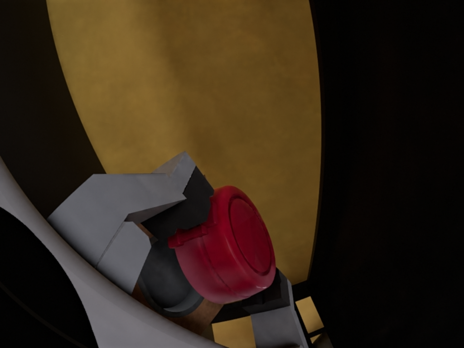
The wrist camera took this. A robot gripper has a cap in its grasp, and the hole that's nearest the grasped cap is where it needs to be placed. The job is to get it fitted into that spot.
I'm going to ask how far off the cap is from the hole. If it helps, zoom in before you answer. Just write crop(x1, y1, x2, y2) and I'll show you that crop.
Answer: crop(20, 98, 270, 348)
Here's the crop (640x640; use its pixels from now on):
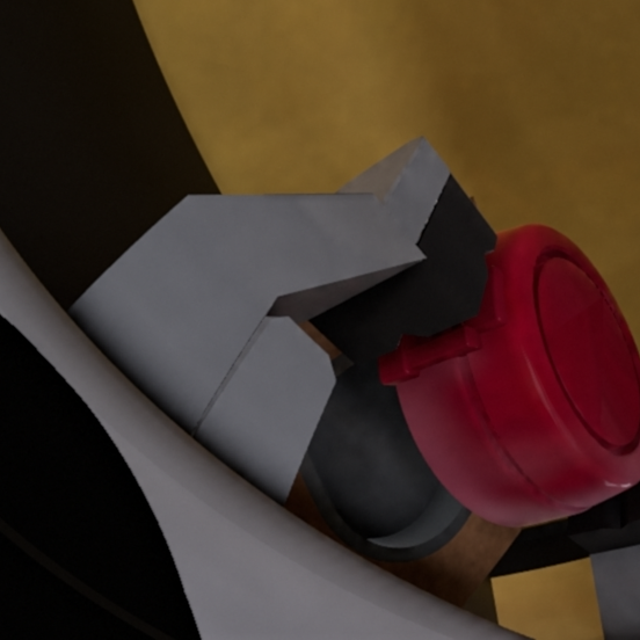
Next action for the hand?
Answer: Swing the cap's tail end 14° down in the image and 6° closer to the camera, pivoting on its leading end. Move the cap 11.4 mm down in the image and 14.3 mm farther from the camera. Then slide it straight in.
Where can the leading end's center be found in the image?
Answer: (488, 385)
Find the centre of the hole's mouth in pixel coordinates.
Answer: (402, 447)
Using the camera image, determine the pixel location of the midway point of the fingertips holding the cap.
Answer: (543, 353)
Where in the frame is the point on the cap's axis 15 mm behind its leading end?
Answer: (572, 353)
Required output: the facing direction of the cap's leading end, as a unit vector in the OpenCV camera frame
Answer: [-0.84, 0.45, 0.32]
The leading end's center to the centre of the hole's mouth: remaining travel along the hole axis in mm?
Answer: 37.5 mm
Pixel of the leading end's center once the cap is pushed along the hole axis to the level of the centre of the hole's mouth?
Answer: (348, 391)
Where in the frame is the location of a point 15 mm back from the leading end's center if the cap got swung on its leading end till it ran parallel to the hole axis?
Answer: (571, 378)
